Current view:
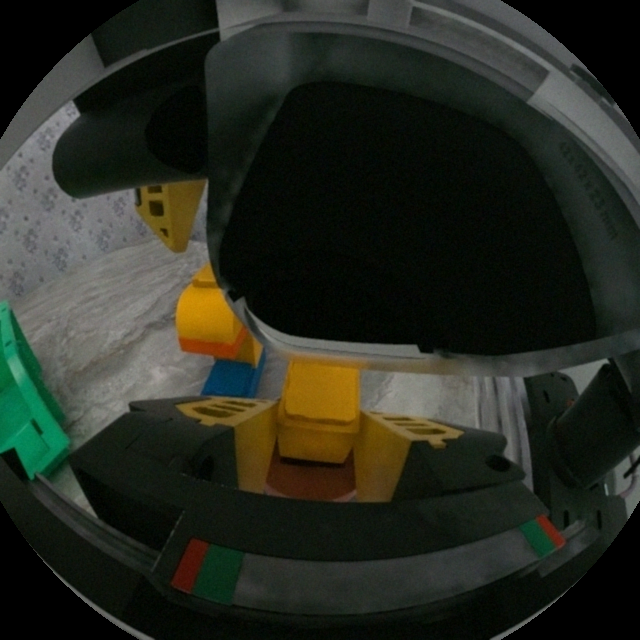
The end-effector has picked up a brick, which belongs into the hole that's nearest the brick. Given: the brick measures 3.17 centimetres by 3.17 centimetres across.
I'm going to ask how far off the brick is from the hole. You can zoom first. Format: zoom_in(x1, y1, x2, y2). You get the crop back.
zoom_in(190, 340, 380, 530)
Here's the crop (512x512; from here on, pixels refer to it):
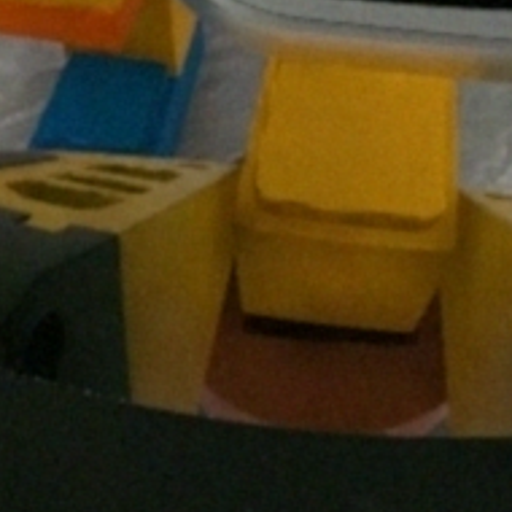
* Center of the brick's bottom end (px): (336, 249)
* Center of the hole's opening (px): (333, 268)
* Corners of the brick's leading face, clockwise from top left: (269, 171), (419, 190), (412, 332), (242, 311)
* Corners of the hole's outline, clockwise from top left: (260, 196), (412, 207), (417, 344), (242, 333)
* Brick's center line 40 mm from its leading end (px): (354, 142)
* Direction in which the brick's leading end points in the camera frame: [-0.08, 0.76, 0.65]
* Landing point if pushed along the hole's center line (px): (335, 260)
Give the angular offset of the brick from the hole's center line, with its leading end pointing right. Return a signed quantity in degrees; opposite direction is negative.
-1
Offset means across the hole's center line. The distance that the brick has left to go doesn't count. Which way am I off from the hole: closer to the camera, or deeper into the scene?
Deeper into the scene.
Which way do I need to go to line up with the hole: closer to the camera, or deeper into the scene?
Closer to the camera.
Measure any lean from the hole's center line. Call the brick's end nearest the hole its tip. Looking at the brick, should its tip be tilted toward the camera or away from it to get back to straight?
toward
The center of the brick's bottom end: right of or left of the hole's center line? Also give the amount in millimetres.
Right, 0.1 mm
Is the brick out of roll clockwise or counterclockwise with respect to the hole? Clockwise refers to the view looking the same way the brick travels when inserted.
Clockwise
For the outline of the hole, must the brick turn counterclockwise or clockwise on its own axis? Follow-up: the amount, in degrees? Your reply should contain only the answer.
Counterclockwise, 3 deg
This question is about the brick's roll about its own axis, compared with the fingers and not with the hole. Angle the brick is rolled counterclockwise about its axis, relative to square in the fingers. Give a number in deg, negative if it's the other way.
-1
